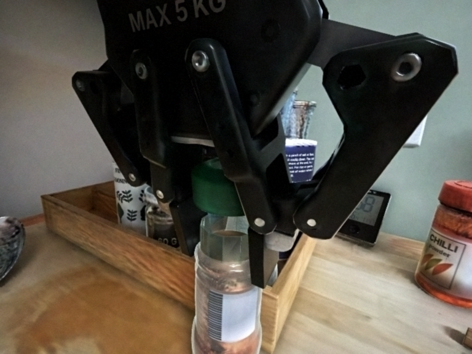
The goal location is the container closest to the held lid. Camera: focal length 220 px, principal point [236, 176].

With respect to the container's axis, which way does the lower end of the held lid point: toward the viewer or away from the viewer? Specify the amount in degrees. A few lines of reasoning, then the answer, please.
If it were straight, the held lid would be seen about 70° from end-on
It's seen about 65° from end-on
Its rear end leans 70 - 65 = 5° toward the viewer, so its lower end points away from the viewer
=> Away, 5 degrees

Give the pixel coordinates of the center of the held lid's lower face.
[231, 198]

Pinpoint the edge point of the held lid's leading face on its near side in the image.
[230, 217]

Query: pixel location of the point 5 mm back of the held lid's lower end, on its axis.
[231, 189]

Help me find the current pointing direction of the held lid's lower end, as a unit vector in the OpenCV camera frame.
[-0.03, 0.94, 0.33]

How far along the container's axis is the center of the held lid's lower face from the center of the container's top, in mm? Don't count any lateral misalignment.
14.9 mm

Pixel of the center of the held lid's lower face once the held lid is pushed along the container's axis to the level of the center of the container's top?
[230, 224]

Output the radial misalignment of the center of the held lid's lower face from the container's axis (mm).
2.7 mm
